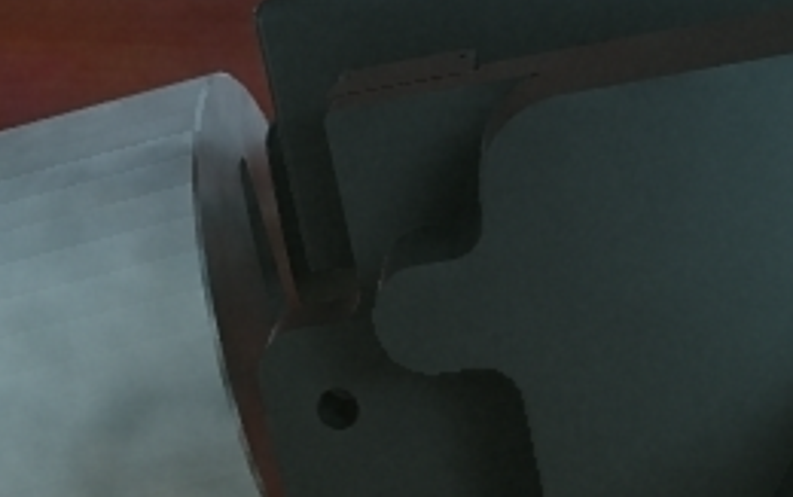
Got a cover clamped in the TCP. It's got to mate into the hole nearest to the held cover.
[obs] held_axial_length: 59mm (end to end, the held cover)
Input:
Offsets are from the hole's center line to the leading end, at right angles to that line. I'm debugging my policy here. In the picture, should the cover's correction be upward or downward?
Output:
Downward

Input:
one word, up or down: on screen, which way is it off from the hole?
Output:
up

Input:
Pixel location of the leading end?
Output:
(286, 247)

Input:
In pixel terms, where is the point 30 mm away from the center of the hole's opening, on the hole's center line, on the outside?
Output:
(491, 243)

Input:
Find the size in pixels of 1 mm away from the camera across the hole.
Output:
1.7

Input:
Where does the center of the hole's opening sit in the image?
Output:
(277, 296)

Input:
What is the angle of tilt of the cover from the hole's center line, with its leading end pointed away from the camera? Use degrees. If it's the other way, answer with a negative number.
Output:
-9

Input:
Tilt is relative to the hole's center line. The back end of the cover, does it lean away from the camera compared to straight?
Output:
Yes

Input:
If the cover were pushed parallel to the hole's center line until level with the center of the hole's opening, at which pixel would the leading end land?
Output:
(266, 252)
